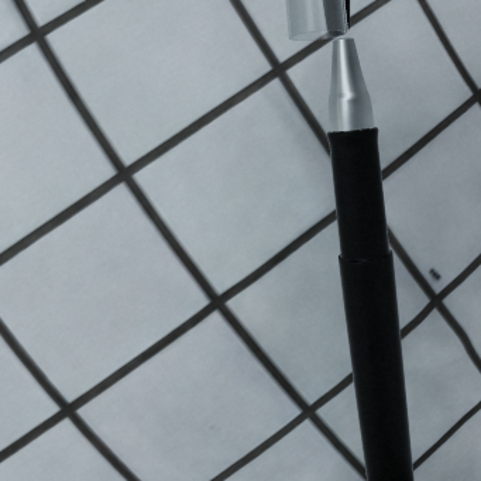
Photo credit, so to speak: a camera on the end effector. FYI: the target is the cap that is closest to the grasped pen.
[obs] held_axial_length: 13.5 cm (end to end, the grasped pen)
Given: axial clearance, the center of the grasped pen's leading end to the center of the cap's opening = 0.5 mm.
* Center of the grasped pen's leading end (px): (343, 38)
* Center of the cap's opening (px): (318, 35)
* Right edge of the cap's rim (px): (346, 33)
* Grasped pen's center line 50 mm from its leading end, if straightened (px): (376, 332)
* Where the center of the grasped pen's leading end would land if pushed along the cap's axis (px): (342, 35)

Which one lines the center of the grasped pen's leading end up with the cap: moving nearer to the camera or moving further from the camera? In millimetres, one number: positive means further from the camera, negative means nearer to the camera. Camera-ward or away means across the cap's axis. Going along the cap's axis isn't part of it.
-2

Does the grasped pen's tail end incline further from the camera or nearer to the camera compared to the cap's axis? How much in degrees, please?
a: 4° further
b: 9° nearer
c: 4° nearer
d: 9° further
a
